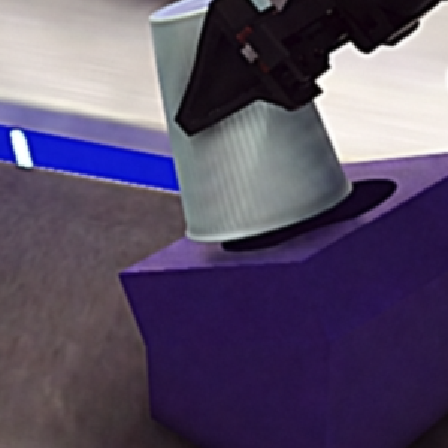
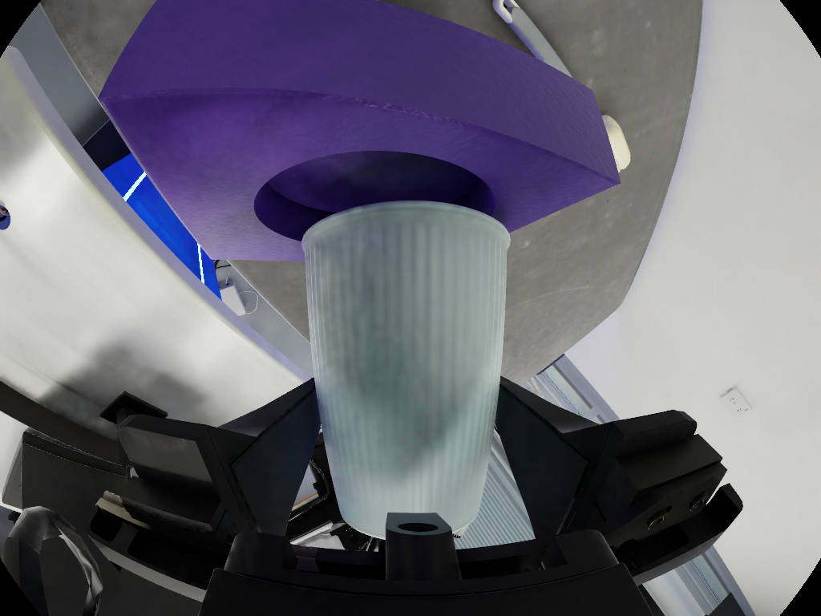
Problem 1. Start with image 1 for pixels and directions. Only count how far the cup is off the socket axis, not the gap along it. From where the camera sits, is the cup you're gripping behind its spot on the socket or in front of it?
In front
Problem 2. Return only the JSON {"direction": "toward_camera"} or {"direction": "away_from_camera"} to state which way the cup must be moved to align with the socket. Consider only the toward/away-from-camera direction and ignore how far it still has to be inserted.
{"direction": "away_from_camera"}
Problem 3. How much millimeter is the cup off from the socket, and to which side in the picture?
17.2 mm to the left
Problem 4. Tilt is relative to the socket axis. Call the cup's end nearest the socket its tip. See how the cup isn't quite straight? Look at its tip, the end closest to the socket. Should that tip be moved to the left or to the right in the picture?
Right
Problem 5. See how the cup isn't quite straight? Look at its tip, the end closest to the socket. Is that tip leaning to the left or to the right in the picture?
Left
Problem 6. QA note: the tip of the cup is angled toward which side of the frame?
Left
